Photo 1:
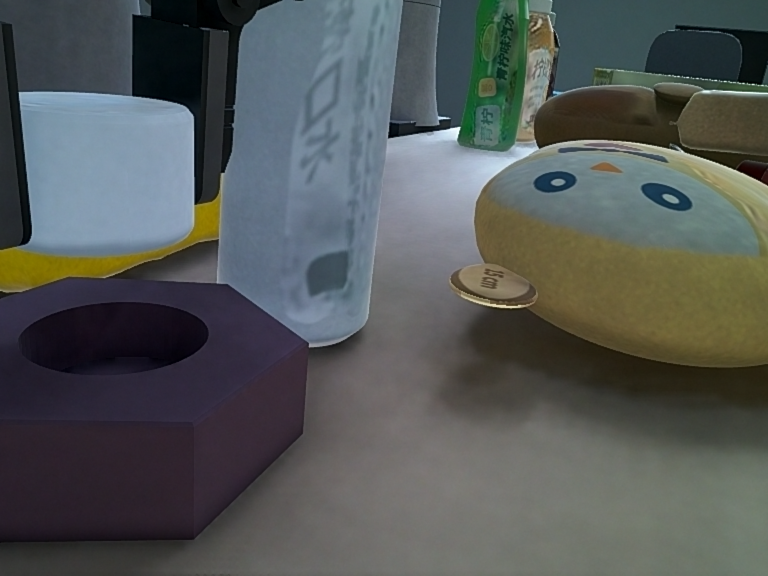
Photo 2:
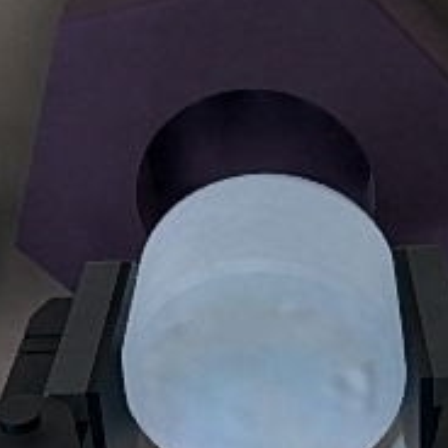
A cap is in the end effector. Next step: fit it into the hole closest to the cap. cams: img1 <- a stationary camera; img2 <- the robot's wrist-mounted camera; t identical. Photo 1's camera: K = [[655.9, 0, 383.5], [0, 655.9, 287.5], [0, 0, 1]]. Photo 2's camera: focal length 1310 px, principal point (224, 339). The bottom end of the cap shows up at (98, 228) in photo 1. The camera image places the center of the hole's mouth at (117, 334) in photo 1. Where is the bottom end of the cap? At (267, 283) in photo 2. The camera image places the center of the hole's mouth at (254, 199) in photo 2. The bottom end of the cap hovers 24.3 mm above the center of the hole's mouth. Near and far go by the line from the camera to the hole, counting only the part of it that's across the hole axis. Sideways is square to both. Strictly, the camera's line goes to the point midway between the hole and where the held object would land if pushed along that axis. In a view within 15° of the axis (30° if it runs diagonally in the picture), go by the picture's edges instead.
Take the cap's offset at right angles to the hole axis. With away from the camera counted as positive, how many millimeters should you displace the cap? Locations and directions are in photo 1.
1 mm
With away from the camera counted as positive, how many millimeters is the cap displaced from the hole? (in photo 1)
-1 mm
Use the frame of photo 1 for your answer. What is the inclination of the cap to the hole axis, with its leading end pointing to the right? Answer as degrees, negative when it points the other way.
1
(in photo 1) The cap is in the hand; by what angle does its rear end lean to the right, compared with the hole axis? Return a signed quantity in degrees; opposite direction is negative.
-1
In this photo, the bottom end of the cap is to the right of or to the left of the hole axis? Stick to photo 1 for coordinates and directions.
left
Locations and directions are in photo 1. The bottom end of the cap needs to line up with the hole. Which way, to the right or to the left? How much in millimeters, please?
3 mm right
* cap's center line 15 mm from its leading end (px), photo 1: (93, 154)
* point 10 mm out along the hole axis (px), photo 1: (116, 291)
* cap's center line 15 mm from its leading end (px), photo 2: (264, 342)
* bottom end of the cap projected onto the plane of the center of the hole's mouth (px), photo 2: (274, 201)
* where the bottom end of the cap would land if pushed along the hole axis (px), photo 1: (103, 337)
